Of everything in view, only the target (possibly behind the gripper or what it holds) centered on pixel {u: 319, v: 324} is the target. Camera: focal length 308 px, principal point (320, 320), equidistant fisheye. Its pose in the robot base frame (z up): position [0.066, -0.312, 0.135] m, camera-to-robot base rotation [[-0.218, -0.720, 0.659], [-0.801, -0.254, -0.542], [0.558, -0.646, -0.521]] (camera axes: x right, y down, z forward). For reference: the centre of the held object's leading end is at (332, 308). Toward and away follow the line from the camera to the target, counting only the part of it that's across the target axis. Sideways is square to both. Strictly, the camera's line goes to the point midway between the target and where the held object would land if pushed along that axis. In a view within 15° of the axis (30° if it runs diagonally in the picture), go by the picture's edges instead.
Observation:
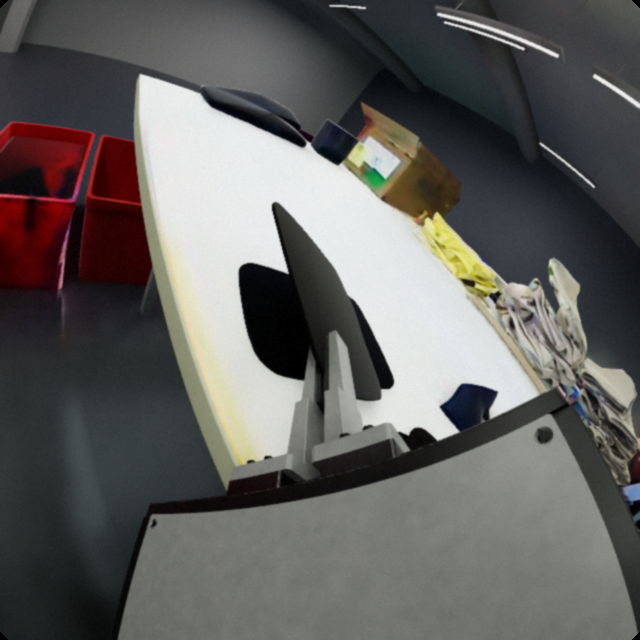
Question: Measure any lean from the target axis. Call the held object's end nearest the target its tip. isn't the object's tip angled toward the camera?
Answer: yes
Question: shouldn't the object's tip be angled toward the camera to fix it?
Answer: no
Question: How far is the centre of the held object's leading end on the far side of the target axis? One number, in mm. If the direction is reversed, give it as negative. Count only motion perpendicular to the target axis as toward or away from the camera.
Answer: -26.9
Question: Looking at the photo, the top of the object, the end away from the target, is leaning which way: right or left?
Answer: right
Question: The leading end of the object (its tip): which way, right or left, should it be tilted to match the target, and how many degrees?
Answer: Right, 22.3°
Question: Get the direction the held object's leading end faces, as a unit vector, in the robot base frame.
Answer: [0.08, 0.43, -0.90]
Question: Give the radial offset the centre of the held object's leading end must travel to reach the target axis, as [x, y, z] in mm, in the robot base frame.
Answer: [20.0, -18.0, 0.0]
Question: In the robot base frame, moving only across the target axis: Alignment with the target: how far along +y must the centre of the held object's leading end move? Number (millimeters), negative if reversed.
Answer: -18.0
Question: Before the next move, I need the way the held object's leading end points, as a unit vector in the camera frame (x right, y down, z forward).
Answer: [-0.86, 0.42, 0.29]
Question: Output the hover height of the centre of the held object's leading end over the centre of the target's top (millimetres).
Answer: 33.0 mm
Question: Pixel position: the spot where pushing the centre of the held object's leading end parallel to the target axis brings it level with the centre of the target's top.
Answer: (306, 337)
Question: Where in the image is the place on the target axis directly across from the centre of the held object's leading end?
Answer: (344, 296)
